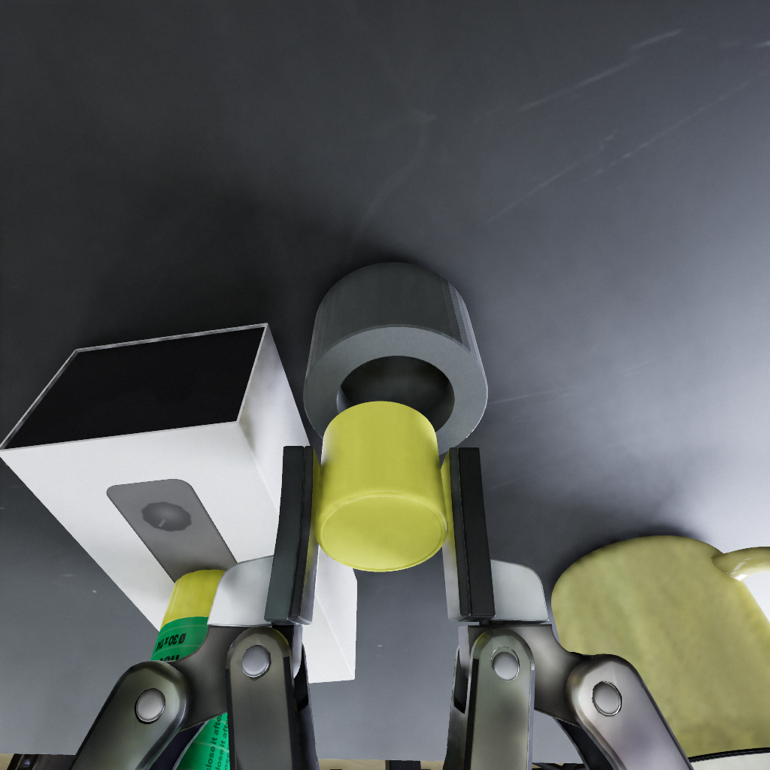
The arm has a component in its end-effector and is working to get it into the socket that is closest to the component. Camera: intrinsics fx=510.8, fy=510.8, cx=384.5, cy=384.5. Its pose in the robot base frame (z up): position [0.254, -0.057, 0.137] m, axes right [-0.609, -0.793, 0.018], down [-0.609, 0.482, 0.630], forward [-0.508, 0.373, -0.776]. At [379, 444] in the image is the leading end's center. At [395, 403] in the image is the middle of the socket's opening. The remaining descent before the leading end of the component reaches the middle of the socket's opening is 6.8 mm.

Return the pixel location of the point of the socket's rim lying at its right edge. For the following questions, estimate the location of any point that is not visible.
[454, 401]

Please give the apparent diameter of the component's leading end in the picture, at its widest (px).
113 px

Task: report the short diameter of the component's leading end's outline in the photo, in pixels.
81 px

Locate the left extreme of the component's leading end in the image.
[323, 446]

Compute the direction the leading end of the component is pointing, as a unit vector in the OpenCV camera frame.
[-0.02, -0.61, 0.79]

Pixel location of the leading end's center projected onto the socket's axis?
[396, 420]

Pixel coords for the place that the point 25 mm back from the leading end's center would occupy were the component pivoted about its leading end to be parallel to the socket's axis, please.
[380, 522]

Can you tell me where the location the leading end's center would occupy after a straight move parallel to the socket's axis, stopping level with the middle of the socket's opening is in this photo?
[379, 426]

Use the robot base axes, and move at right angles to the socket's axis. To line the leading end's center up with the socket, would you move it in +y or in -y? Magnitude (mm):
-y, 9 mm

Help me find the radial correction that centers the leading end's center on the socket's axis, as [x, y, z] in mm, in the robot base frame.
[4.1, -8.6, 0.0]

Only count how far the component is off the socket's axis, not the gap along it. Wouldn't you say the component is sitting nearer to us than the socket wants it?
No

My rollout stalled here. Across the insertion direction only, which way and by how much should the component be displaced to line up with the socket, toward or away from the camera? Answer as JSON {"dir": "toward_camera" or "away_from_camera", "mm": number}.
{"dir": "toward_camera", "mm": 8}

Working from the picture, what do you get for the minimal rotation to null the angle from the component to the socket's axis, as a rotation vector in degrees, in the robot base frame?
[-1, -1, 0]

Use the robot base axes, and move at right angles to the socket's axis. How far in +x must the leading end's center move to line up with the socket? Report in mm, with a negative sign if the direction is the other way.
4

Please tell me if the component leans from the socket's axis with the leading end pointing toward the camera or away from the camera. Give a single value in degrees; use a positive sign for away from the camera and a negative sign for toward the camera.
1
